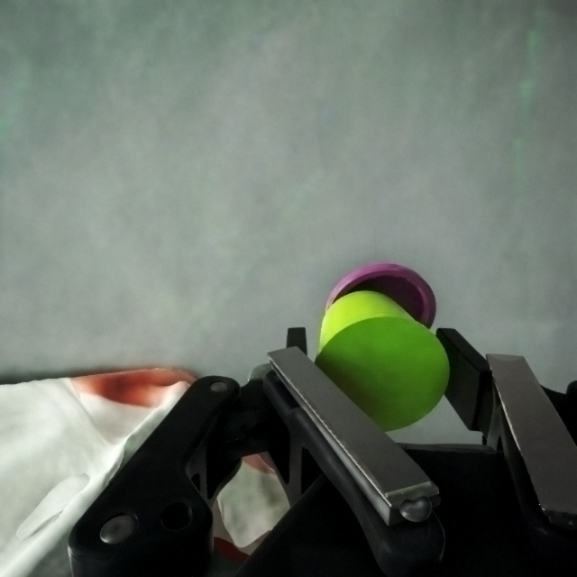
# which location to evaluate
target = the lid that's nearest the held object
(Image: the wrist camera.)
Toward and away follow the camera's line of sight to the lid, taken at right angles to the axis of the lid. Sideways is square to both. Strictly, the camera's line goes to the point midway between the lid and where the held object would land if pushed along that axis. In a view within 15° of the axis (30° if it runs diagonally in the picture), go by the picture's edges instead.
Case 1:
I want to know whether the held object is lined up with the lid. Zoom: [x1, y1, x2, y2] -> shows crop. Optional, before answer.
[260, 260, 460, 460]
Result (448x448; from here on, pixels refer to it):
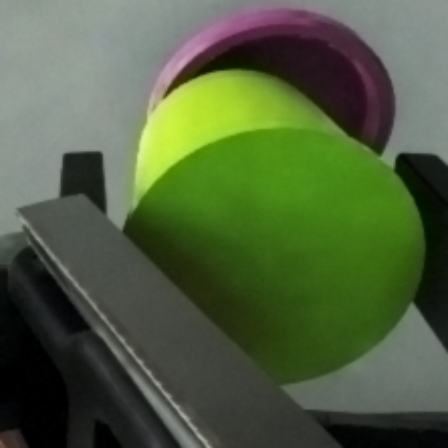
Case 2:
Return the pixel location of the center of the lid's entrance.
x=273, y=126
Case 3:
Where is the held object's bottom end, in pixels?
x=231, y=150
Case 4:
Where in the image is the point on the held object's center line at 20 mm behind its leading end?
x=250, y=190
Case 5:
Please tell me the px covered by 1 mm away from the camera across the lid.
4.1
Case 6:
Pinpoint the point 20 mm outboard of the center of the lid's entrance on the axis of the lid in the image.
x=299, y=178
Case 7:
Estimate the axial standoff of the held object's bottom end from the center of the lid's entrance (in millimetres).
3.3
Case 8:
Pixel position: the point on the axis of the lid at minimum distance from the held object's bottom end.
x=277, y=134
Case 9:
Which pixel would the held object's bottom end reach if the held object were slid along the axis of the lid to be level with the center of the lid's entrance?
x=227, y=142
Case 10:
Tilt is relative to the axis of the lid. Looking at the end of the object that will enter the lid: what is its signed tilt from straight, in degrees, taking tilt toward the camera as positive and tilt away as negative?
-9°
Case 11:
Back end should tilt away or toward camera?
away
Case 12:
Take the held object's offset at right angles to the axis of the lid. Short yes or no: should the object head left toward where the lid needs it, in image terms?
No
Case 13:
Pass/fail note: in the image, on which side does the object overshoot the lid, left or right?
Left
